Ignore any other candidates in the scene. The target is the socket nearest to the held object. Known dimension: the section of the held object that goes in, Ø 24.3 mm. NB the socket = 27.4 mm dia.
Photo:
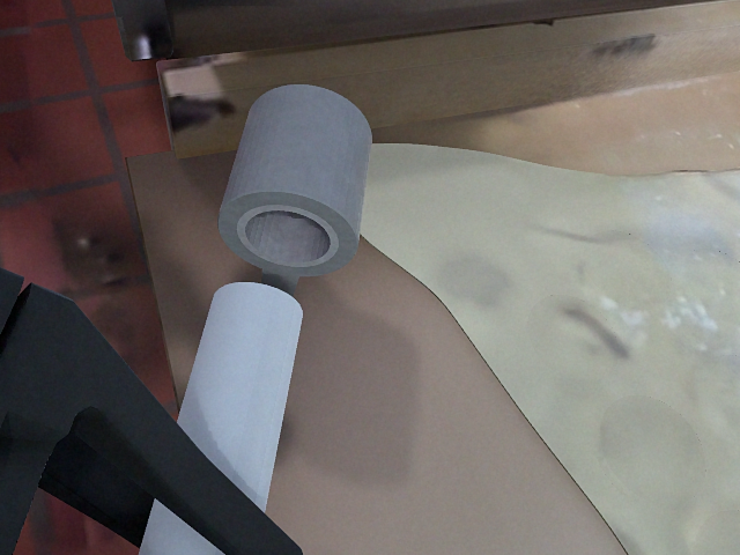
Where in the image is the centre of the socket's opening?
(287,238)
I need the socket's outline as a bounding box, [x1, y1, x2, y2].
[245, 210, 330, 262]
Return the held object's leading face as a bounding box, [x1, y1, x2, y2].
[213, 281, 303, 328]
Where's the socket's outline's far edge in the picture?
(282,260)
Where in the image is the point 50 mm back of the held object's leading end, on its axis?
(213,495)
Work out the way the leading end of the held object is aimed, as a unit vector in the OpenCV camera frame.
[0.10, -0.83, 0.55]
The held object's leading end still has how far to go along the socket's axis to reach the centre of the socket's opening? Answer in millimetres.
35 mm
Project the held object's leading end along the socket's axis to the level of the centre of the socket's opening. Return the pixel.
(281,207)
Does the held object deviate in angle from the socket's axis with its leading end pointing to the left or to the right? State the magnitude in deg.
Right, 1°
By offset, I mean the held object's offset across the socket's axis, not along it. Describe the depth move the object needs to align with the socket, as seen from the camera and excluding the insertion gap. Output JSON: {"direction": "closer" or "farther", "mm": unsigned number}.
{"direction": "farther", "mm": 15}
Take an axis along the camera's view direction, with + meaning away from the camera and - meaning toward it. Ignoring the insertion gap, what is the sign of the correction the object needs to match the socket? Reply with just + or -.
+
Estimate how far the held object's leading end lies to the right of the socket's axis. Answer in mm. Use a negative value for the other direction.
-4
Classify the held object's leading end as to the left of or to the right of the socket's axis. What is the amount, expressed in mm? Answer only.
Left, 4 mm
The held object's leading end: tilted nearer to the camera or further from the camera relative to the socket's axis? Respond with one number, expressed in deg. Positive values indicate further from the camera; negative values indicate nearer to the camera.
0
